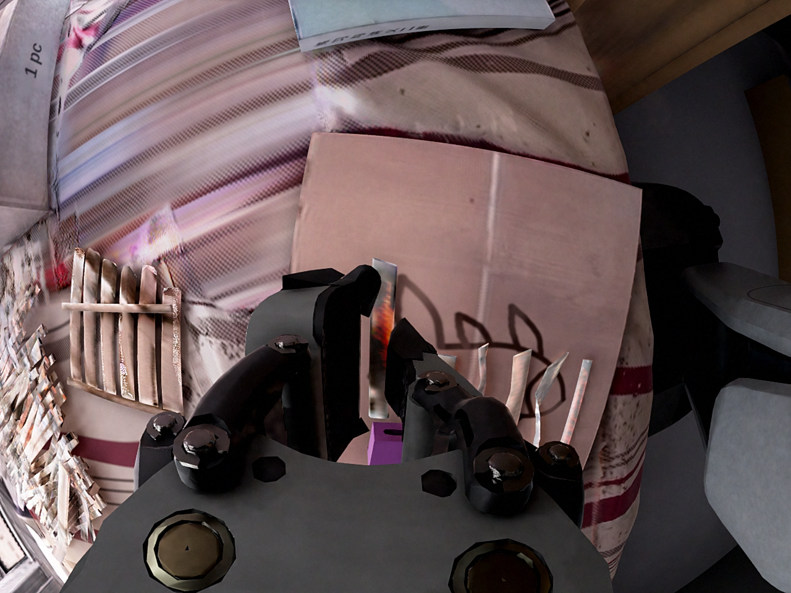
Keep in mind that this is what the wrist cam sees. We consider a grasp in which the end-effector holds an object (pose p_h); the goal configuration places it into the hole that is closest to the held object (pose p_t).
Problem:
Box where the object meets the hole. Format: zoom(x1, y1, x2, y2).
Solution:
zoom(310, 360, 430, 480)
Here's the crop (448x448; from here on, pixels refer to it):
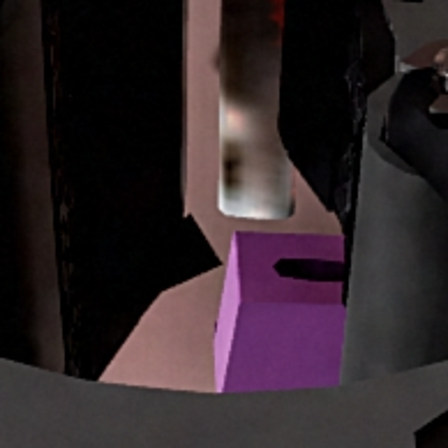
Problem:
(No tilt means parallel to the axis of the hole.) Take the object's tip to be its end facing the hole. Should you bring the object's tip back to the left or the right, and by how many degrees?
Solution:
The left, 6°
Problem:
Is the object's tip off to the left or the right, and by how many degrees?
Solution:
The right, 6°
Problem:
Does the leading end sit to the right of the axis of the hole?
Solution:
No
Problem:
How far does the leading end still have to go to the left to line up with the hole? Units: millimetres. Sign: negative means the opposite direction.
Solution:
-7.9
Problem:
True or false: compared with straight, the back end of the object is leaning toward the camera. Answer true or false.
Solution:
false
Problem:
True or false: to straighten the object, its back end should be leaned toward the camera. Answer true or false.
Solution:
true
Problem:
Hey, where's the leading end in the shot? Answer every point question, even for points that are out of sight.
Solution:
[256, 213]
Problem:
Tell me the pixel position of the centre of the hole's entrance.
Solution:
[314, 270]
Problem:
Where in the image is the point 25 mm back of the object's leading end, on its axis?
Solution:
[265, 29]
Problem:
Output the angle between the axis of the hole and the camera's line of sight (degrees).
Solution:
42 degrees
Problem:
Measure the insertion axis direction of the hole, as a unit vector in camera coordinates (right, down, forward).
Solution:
[-0.16, 0.89, 0.44]
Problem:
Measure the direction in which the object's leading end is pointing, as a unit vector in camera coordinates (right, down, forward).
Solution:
[-0.06, 0.94, 0.34]
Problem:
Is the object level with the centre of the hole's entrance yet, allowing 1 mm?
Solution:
No
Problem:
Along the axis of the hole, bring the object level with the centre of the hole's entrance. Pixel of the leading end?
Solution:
[247, 262]
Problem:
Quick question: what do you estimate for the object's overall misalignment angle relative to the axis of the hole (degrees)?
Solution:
8 degrees
